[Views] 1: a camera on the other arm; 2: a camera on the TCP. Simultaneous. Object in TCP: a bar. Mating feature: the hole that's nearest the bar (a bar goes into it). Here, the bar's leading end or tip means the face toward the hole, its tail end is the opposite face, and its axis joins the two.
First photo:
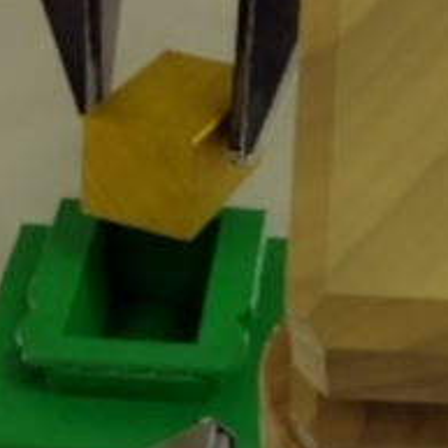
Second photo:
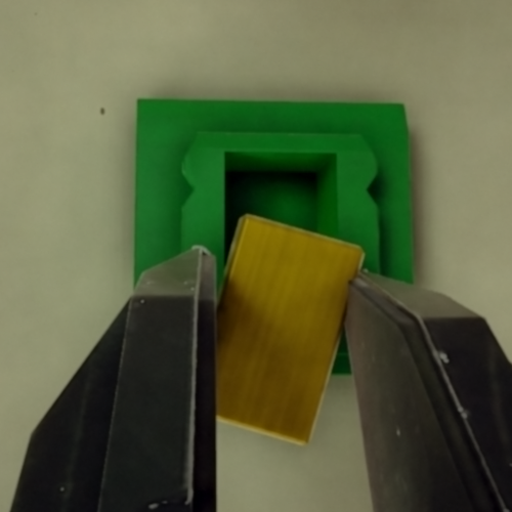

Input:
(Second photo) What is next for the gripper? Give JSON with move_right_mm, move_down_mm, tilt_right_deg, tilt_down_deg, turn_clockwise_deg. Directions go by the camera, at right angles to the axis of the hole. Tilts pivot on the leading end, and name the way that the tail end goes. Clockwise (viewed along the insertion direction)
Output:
{"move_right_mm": 2.7, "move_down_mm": -11.4, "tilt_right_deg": 4, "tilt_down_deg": -8, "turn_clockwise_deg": -16}

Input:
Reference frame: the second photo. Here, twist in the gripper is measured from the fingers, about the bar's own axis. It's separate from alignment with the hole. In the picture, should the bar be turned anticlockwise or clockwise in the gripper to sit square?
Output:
anticlockwise

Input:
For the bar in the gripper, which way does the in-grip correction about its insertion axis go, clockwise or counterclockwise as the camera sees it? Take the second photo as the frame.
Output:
counterclockwise
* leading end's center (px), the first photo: x=175, y=189
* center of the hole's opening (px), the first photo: x=145, y=274
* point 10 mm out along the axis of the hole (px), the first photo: x=140, y=213
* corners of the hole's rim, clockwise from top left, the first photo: x=99, y=211, x=223, y=218, x=197, y=345, x=60, y=337
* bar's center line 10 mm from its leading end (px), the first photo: x=177, y=121
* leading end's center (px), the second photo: x=269, y=316
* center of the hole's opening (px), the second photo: x=281, y=240
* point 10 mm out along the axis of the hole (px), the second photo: x=291, y=234
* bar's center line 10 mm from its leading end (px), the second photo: x=274, y=326
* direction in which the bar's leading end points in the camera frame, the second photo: [0.02, 0.01, 1.00]
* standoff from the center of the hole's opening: 6.1 mm
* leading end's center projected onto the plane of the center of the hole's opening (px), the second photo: x=264, y=316
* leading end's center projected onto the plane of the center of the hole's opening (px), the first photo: x=177, y=226

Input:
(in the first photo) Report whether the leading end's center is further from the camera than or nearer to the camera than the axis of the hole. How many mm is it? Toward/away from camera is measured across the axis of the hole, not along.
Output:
10.6 mm further

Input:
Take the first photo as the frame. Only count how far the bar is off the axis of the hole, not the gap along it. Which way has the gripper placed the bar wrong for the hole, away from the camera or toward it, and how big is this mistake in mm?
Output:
Away from the camera, 10.6 mm.

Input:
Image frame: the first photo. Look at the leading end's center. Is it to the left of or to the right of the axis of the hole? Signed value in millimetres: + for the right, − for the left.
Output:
4.8

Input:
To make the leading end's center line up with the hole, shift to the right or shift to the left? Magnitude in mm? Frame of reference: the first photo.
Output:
4.8 mm left
